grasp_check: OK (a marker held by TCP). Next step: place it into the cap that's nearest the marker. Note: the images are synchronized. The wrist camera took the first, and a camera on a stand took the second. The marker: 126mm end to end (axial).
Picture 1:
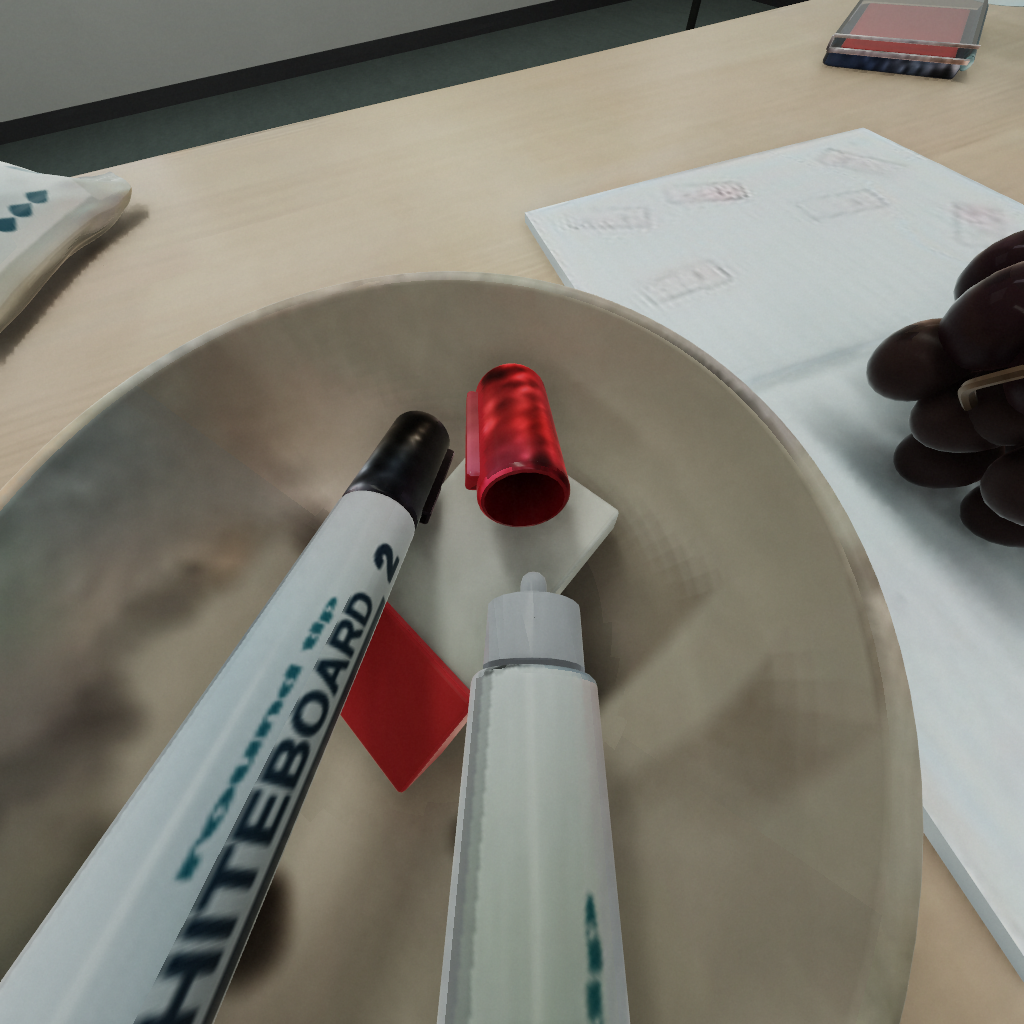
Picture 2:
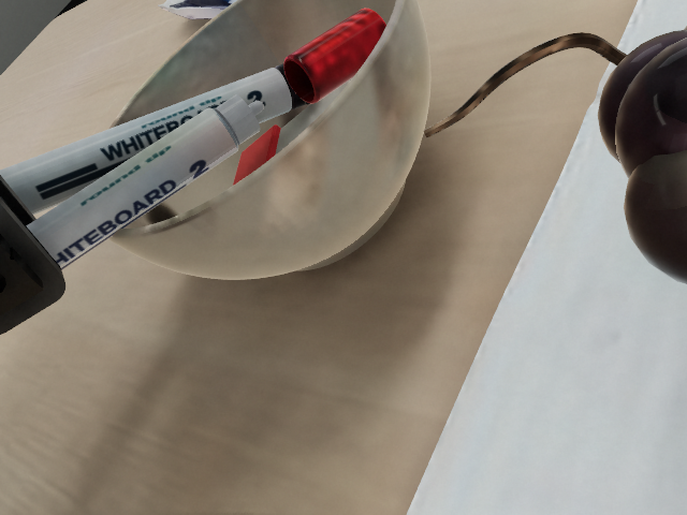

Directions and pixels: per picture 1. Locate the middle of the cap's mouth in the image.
(524, 501)
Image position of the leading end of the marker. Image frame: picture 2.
(262, 103)
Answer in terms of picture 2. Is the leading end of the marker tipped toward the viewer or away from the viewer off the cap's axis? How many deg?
Toward, 7 deg
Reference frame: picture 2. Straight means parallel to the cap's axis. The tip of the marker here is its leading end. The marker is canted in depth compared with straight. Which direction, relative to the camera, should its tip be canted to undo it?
Away from the camera
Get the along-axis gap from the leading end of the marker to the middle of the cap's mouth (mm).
13.1 mm
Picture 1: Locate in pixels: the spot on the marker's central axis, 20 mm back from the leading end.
(532, 758)
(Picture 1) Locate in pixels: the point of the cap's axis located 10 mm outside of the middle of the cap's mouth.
(531, 555)
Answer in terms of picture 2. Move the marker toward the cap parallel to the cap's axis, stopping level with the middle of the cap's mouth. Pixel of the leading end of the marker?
(298, 79)
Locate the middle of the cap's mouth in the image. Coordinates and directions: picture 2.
(299, 81)
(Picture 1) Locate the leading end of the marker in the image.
(533, 572)
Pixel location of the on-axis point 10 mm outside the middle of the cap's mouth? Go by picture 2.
(272, 99)
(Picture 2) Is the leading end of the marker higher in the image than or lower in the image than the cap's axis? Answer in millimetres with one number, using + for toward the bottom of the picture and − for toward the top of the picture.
-0.6
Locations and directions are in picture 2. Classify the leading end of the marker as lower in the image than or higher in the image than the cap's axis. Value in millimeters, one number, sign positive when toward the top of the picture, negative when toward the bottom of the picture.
0.6
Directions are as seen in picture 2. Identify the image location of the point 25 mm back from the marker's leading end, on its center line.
(186, 153)
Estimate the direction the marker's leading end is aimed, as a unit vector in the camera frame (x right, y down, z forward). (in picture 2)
[0.78, -0.59, 0.21]
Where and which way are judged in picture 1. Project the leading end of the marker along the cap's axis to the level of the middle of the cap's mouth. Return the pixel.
(523, 499)
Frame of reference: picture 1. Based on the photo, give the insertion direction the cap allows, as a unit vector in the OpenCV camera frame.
[-0.08, -0.77, 0.63]
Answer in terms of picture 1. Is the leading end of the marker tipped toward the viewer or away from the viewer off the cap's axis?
Toward
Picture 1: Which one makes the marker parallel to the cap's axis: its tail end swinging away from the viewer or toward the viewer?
Toward
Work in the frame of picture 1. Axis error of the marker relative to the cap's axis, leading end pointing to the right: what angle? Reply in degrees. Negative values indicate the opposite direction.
7
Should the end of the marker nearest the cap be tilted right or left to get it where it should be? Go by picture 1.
left
